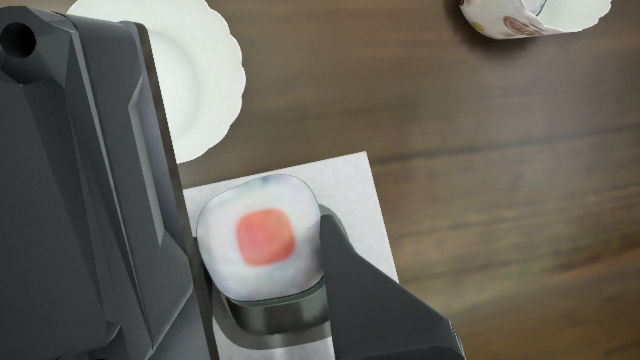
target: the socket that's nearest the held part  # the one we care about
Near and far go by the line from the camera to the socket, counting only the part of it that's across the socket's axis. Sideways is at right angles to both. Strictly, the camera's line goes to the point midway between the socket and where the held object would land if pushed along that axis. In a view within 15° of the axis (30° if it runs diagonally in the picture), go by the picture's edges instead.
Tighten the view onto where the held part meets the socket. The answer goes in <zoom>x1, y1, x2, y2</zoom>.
<zoom>140, 120, 380, 360</zoom>
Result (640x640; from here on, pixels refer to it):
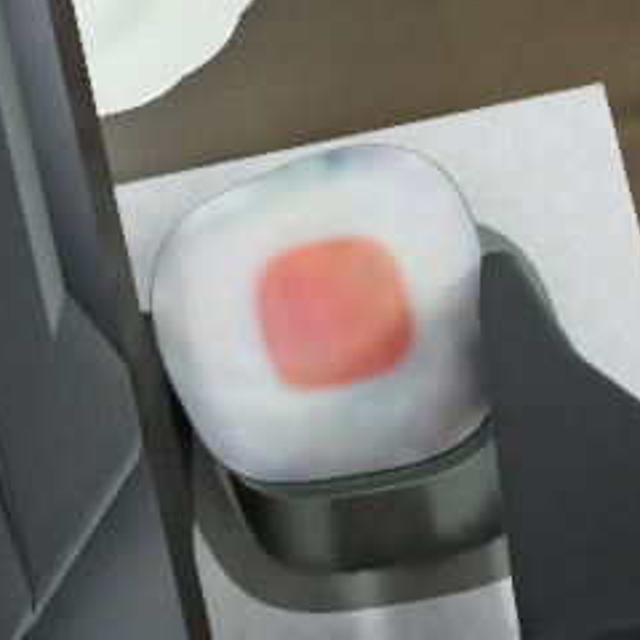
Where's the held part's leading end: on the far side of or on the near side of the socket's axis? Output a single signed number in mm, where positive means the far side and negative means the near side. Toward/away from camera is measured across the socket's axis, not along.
1.5
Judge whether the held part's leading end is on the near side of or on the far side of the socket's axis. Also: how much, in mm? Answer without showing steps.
far side, 1.5 mm
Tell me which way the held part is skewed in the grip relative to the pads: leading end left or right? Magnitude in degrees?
left, 3°
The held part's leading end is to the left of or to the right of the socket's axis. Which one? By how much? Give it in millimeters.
left, 0.3 mm
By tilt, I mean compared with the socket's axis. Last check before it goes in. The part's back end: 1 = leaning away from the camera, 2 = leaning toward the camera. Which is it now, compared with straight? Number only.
2
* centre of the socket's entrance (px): (381,409)
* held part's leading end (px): (348,338)
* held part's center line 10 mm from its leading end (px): (336,319)
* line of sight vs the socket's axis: 25°
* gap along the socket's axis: 16.7 mm
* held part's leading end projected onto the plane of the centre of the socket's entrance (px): (375,399)
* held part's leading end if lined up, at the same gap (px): (355,349)
